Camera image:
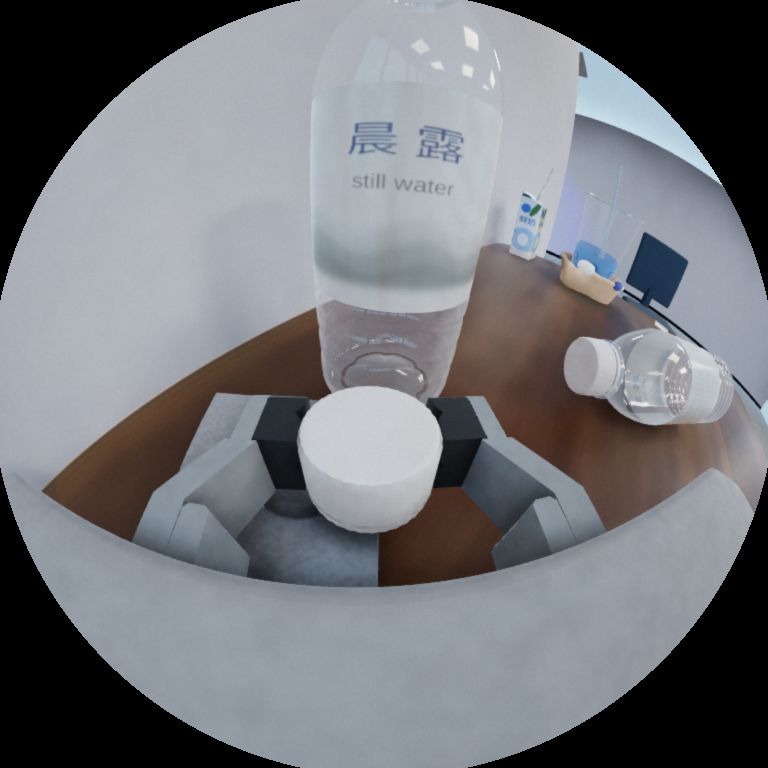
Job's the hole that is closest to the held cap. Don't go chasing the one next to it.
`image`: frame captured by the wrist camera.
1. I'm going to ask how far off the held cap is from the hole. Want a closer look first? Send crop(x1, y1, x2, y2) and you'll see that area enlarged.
crop(190, 340, 560, 710)
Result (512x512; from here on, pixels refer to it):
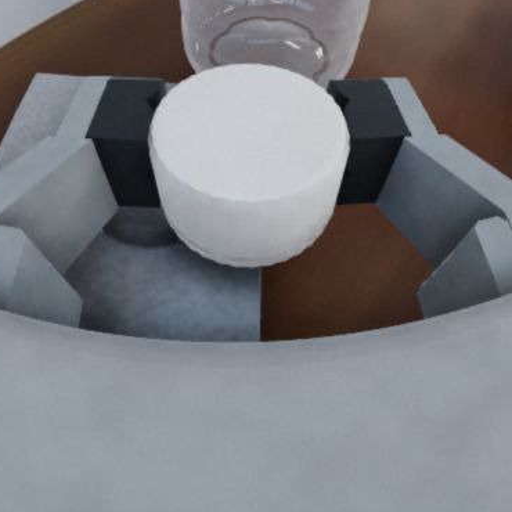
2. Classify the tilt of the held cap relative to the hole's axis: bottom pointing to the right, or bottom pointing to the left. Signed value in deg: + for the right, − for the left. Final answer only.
-2
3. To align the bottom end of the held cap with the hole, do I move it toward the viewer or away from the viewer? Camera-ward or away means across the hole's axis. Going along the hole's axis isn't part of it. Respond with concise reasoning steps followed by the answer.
Bottom at [248, 190], hole at [150, 176]
Gap along the axis ≈ 9.3 mm
Pushed straight in, it lands at [247, 210]
Its miss has a component of 53.6 px toward the viewer
Scale that way ≈ 4.28 px/mm
Offset = 53.6 / 4.28 = 12.5 mm
Answer: Away
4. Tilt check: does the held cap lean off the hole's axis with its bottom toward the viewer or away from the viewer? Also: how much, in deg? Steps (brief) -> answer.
Bottom at [248, 190]
10 mm back along its center line: [248, 155]
If it were straight, that would be at [249, 164]
The difference has a component of 8.9 px away from the viewer
At about 5.41 px/mm, that's 8.9 / 5.41 = 1.6 mm
Its tail end leans asin(1.6 / 10) = 9° that way, so its bottom points toward the viewer
Answer: Toward, 9°
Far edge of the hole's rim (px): [142, 117]
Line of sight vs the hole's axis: 30°
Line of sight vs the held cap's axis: 35°
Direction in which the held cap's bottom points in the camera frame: [-0.05, 0.82, 0.57]
